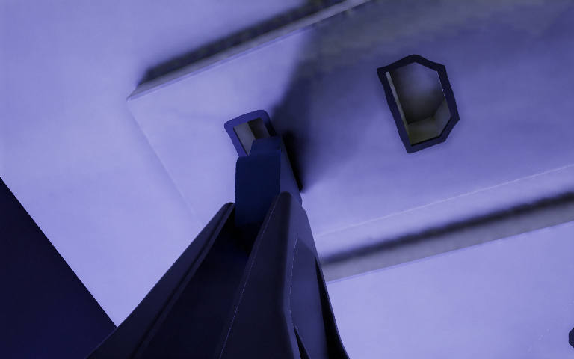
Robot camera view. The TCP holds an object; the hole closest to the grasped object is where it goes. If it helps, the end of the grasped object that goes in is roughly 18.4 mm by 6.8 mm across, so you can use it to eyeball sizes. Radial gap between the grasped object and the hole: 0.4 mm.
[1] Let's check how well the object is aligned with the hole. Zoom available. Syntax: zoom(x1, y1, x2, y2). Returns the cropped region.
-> zoom(170, 70, 350, 250)
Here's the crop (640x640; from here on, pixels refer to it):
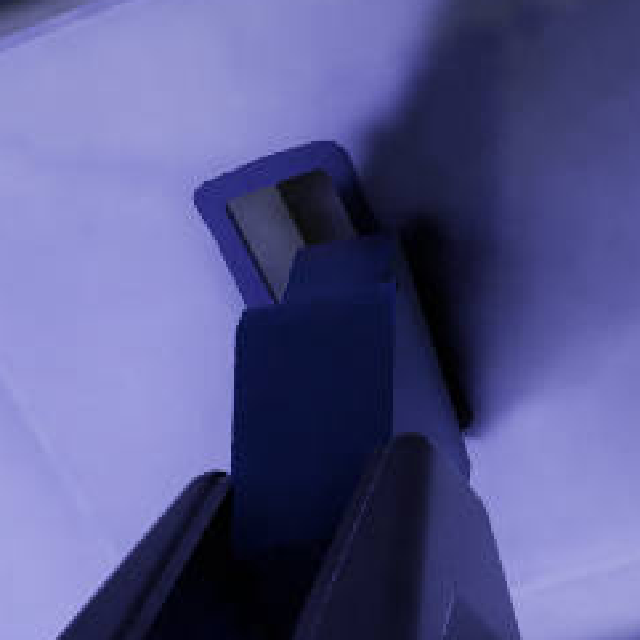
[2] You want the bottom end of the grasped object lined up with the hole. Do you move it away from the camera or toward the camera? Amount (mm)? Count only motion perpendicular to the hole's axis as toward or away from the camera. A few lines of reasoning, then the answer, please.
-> Leading end at (386, 361), hole at (335, 310)
Gap along the axis ≈ 2.2 mm
Pushed straight in, it lands at (390, 344)
Its miss has a component of 17.6 px away from the camera
Scale that way ≈ 13.1 px/mm
Offset = 17.6 / 13.1 = 1.3 mm
Final answer: 1.3 mm toward
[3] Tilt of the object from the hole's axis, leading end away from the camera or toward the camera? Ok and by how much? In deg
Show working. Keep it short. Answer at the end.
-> If it were straight, the object would be seen about 31° from end-on
It's seen about 33° from end-on
Its back end leans 33 - 31 = 2° away from the camera, so its leading end points toward the camera
Final answer: 2° toward
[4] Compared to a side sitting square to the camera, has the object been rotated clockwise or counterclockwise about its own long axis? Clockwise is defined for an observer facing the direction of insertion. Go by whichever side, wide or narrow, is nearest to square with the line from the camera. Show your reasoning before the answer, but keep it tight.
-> Across its leading end, its midline runs from (337, 370) to (435, 351)
Square to the camera, that would run from (336, 350) to (436, 372)
So it's rolled about 27° counterclockwise
Final answer: Counterclockwise
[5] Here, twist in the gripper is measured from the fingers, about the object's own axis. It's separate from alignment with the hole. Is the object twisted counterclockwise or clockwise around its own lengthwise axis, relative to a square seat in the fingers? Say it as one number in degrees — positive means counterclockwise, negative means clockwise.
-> -1
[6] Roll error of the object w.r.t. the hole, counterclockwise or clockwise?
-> Clockwise
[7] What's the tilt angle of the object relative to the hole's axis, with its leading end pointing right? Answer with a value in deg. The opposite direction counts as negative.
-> -1
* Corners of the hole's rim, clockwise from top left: (219, 201), (324, 164), (444, 412), (344, 443)
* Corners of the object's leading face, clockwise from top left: (295, 249), (396, 228), (472, 466), (377, 482)
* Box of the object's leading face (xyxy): [295, 228, 472, 482]
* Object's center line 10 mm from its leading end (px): (367, 448)
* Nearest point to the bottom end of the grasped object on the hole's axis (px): (330, 326)
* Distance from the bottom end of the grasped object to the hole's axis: 4.3 mm
